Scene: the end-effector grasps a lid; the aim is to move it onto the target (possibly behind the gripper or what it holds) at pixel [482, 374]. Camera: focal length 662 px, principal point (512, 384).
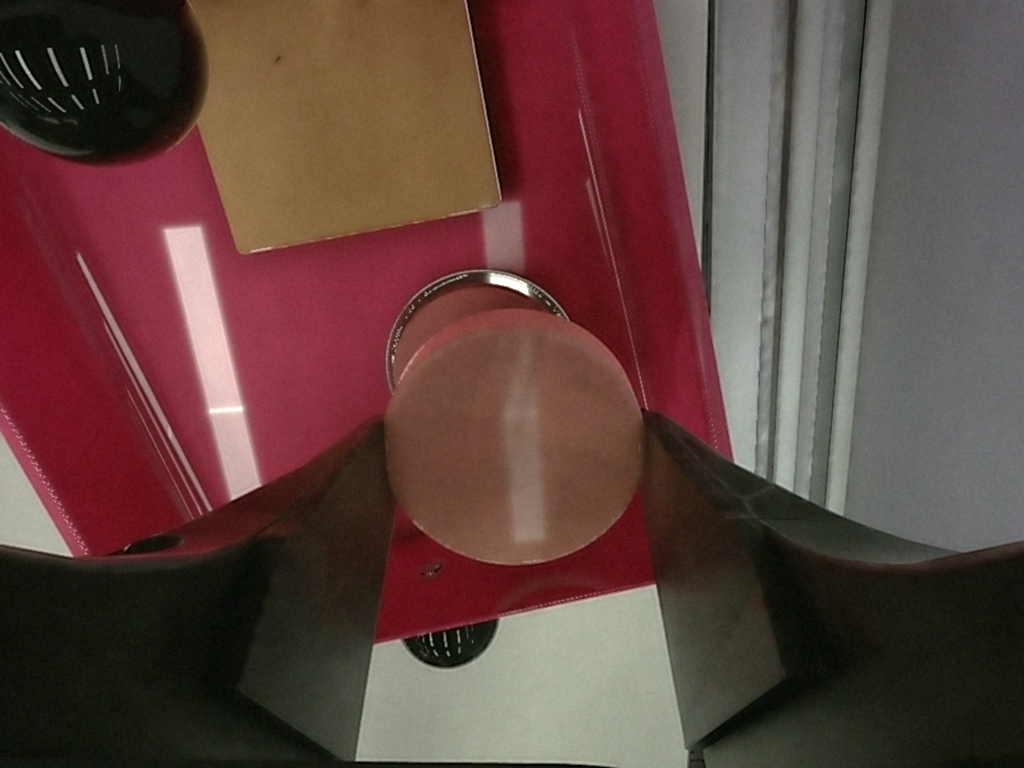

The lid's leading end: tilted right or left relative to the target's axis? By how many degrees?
right, 0.3 deg

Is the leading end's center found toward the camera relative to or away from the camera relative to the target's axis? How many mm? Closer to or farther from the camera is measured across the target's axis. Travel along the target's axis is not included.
away, 0.9 mm

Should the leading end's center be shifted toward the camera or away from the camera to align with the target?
toward

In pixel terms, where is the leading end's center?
(513, 428)

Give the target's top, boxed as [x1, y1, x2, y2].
[394, 287, 570, 454]

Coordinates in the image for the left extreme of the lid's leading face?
(391, 418)

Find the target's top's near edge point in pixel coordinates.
(489, 286)

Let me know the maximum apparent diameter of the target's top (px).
178 px

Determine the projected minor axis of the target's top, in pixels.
166 px

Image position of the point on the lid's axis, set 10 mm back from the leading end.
(513, 447)

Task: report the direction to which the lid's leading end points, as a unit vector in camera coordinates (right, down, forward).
[0.02, -0.34, 0.94]

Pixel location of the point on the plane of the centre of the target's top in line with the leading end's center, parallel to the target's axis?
(514, 380)

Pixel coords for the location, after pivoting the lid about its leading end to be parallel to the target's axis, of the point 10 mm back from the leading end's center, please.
(513, 447)

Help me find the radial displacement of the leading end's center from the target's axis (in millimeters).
9.0 mm
